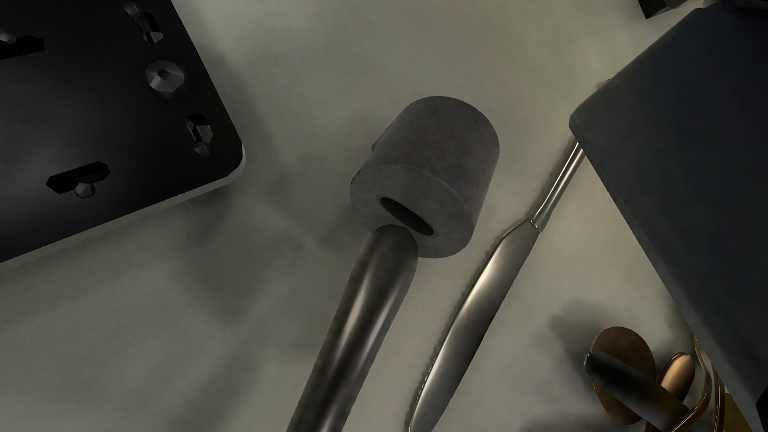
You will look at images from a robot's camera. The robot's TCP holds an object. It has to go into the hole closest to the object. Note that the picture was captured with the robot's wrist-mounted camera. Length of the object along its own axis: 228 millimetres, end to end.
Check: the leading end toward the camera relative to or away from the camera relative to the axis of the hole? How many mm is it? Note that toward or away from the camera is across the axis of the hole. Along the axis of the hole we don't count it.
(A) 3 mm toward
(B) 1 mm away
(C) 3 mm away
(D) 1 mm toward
C
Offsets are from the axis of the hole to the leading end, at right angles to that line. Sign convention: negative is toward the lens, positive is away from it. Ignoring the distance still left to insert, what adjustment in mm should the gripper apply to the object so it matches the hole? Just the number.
-3
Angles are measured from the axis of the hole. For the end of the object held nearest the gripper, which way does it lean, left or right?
right
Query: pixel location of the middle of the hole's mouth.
[406, 216]
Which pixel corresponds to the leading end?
[402, 229]
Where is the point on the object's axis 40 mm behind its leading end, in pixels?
[346, 361]
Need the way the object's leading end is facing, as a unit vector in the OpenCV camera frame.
[0.35, -0.73, 0.59]
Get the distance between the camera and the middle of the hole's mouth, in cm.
10.0 cm
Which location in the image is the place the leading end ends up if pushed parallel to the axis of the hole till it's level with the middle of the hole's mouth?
[406, 222]
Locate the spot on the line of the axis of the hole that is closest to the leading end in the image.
[403, 224]
